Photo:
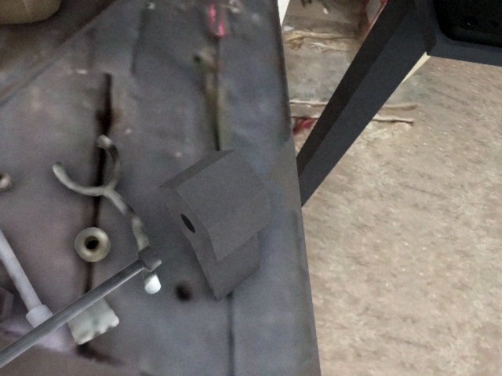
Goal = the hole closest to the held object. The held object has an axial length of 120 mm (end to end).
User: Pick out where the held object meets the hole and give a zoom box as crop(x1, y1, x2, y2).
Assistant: crop(40, 140, 240, 340)
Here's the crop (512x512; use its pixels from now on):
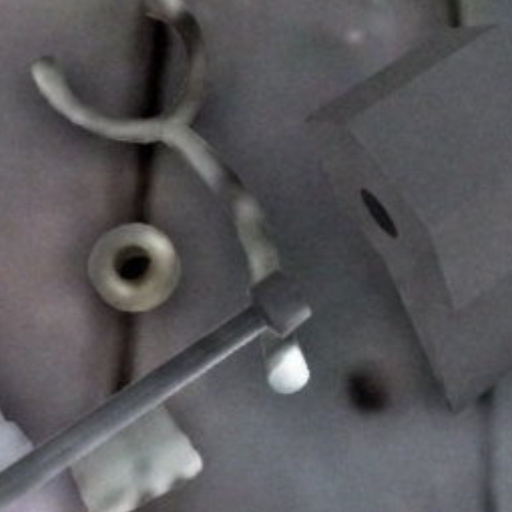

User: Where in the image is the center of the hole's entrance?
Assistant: (378, 213)

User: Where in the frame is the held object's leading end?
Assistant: (293, 291)

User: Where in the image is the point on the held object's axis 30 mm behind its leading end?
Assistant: (72, 445)

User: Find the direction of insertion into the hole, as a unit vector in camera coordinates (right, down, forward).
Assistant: [0.75, -0.53, 0.40]

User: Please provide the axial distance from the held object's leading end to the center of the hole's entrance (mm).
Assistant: 16.4 mm

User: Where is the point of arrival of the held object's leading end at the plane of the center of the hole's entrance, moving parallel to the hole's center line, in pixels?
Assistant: (398, 217)

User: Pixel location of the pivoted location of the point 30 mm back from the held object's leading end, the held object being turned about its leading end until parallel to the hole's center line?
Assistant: (73, 446)

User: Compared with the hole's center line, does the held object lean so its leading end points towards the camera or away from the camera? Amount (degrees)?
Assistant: away, 2.0 degrees

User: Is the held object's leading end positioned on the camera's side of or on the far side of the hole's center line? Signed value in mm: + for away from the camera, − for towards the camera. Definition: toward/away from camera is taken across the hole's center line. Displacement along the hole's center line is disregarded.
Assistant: -7.3
